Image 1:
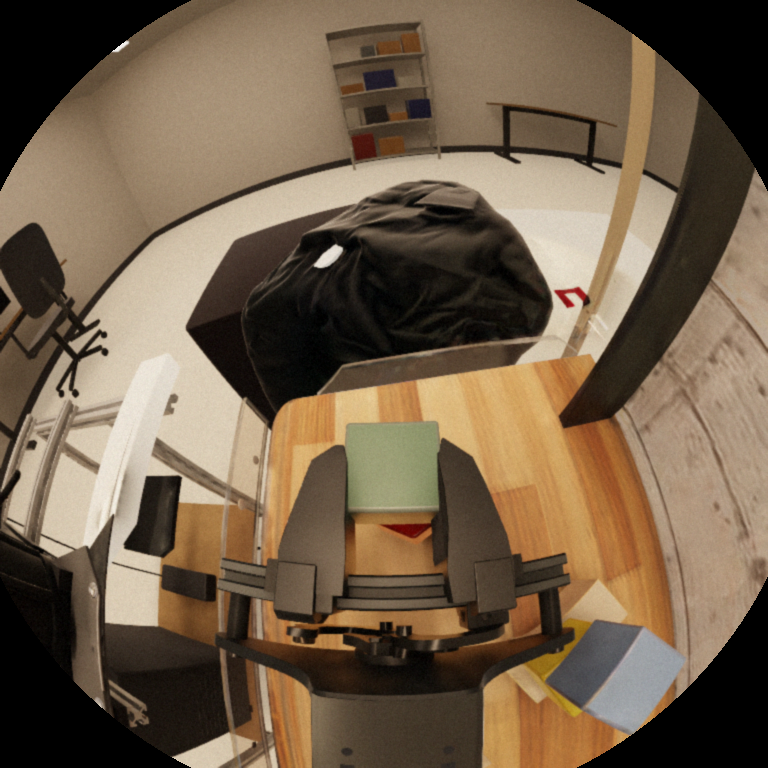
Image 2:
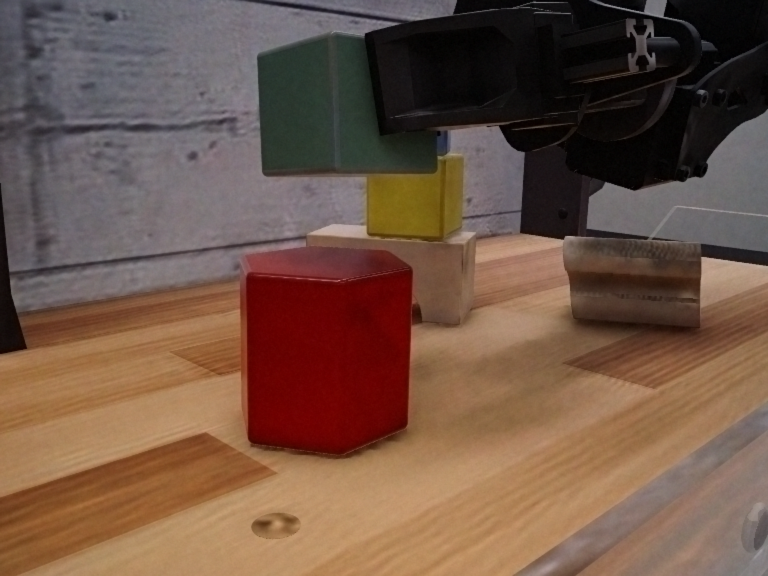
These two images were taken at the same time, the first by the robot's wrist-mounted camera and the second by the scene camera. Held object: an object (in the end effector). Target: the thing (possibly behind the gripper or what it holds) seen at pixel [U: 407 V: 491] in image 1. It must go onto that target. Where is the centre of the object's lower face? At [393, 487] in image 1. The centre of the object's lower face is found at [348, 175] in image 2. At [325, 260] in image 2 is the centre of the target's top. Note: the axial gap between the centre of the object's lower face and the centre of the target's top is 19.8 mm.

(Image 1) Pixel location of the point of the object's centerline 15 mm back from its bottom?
[392, 476]

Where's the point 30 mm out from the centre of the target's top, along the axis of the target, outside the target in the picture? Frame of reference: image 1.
[401, 468]

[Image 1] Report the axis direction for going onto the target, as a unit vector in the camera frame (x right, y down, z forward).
[0.15, 0.59, 0.79]

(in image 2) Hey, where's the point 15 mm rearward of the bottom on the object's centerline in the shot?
[347, 108]

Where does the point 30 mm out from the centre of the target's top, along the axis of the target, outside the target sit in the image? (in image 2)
[325, 129]

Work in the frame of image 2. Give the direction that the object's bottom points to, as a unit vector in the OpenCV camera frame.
[0.01, 0.99, 0.13]

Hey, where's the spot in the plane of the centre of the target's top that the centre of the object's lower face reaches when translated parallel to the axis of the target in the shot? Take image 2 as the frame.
[348, 261]

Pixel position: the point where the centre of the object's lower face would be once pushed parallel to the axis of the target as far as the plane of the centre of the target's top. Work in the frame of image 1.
[399, 499]

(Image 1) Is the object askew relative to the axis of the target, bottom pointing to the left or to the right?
left

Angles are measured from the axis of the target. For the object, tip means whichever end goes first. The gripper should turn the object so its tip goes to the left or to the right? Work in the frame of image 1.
So the tip goes to the right.

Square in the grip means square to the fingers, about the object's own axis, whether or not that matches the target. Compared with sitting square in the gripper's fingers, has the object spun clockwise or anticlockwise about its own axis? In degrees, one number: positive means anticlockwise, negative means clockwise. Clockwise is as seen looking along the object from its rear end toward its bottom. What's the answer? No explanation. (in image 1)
0

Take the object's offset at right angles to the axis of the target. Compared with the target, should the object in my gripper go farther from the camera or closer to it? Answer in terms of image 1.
It should go farther from the camera.

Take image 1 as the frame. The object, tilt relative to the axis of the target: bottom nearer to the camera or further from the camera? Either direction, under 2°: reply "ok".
further

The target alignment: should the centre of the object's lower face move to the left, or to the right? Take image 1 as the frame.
right

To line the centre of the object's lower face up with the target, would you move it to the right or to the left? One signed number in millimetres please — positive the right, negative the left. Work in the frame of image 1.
5.0

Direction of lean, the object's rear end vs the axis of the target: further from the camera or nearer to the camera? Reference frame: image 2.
further

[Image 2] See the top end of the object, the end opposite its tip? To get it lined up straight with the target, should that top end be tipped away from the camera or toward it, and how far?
Toward the camera, 6 degrees.

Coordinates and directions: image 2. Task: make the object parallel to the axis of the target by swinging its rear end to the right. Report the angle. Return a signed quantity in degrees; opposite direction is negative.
1
